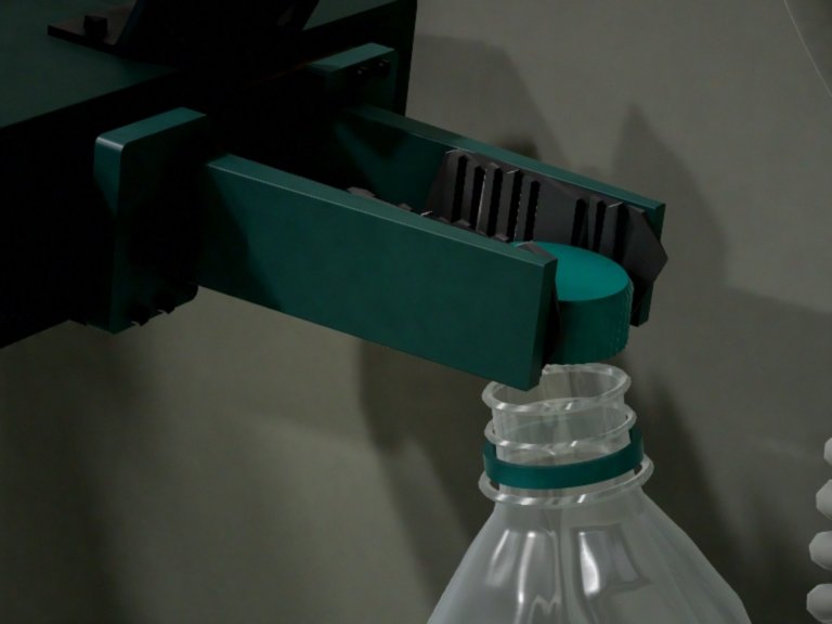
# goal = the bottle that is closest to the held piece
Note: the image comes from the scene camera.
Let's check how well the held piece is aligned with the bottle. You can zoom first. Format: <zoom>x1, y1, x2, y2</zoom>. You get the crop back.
<zoom>390, 220, 710, 540</zoom>
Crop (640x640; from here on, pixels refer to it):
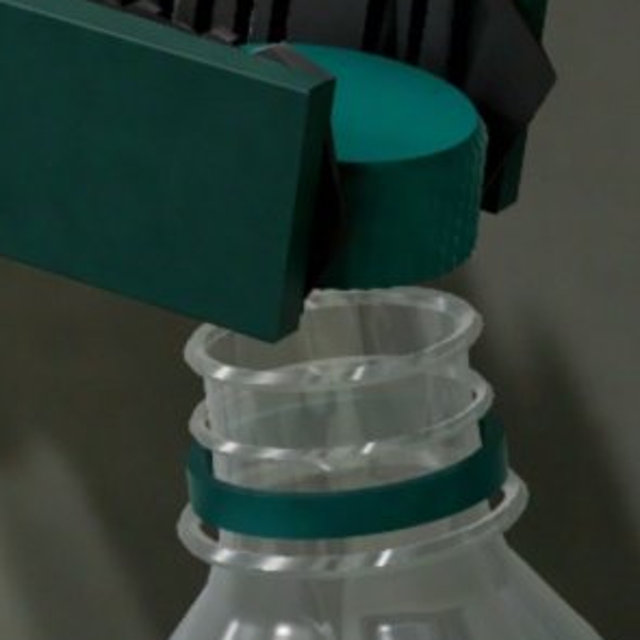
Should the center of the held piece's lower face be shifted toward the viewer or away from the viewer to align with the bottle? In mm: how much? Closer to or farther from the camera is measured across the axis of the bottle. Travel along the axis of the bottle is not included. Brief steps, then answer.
Lower end at [304, 221], bottle at [331, 327]
Gap along the axis ≈ 10.2 mm
Pushed straight on, it lands at [316, 325]
Its miss has a component of 3.6 px away from the viewer
Scale that way ≈ 3.1 px/mm
Offset = 3.6 / 3.1 = 1.2 mm
Final answer: Toward, 1.2 mm
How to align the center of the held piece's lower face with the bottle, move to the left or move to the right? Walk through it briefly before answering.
Lower end at [304, 221], bottle at [331, 327]
Gap along the axis ≈ 10.2 mm
Pushed straight on, it lands at [316, 325]
Its miss has a component of 15.1 px to the left
Scale that way ≈ 10.75 px/mm
Offset = 15.1 / 10.75 = 1.4 mm
Final answer: Right
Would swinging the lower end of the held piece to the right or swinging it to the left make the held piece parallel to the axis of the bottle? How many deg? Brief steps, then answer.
Lower end at [304, 221]
10 mm back along its center line: [316, 121]
If it were straight, that would be at [293, 117]
The difference has a component of 22.9 px to the right
At about 10.87 px/mm, that's 22.9 / 10.87 = 2.1 mm
Its top leans asin(2.1 / 10) = 12° that way, so its lower end points to the left
Final answer: Right, 12°
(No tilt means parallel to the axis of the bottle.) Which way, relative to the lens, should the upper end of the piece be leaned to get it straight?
Away from the lens
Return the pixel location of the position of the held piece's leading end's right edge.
[476, 235]
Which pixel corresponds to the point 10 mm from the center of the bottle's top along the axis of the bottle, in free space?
[320, 224]
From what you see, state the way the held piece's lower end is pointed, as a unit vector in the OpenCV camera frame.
[-0.09, 0.92, 0.38]
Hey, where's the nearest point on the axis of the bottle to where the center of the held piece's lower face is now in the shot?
[320, 222]
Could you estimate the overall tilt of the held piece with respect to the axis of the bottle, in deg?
14°
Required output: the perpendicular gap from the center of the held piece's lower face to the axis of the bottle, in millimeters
1.8 mm
